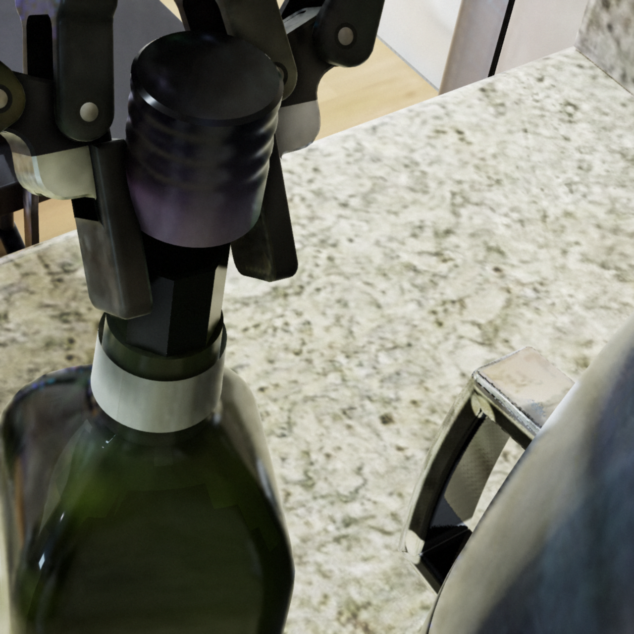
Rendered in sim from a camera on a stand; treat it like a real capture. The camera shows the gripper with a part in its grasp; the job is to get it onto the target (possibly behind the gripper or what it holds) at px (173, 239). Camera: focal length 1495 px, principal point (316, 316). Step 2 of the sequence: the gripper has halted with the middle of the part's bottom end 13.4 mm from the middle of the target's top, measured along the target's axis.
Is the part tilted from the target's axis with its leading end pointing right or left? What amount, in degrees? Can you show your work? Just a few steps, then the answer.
Leading end at (190, 198)
30 mm back along its center line: (205, 88)
If it were straight, that would be at (202, 88)
The difference has a component of 3.2 px right
At about 4.95 px/mm, that's 3.2 / 4.95 = 0.6 mm
Its top leans asin(0.6 / 30) = 1° that way, so its leading end points left
Final answer: Left, 1°
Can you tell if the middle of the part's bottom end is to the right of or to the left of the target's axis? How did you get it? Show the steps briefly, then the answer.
Leading end at (190, 198), target at (173, 239)
Gap along the axis ≈ 13.4 mm
Pushed straight on, it lands at (185, 242)
Its miss has a component of 12.8 px right
Scale that way ≈ 4.49 px/mm
Offset = 12.8 / 4.49 = 2.9 mm
Final answer: Right
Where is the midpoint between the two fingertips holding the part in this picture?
(195, 291)
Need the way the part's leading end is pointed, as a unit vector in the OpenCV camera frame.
[-0.16, 0.68, 0.71]
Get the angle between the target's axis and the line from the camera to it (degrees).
47°
